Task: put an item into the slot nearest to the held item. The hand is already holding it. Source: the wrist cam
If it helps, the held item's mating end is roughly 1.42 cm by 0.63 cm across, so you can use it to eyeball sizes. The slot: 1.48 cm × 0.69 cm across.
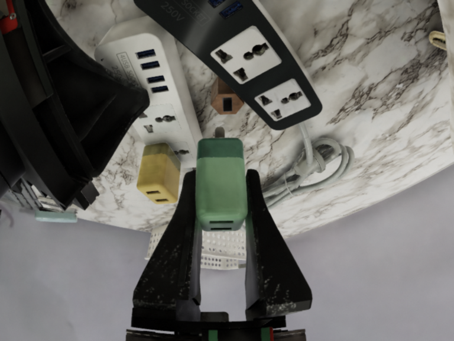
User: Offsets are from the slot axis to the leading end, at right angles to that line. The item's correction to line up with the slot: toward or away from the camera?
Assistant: Away
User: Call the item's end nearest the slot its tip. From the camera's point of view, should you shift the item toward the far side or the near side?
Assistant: The far side
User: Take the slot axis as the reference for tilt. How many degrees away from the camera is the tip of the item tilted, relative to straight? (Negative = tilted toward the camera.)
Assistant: -4°
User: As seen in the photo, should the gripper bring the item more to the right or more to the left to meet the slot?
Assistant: It should bring it more to the right.
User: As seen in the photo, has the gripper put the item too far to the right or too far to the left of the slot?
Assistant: It has put it too far to the left.
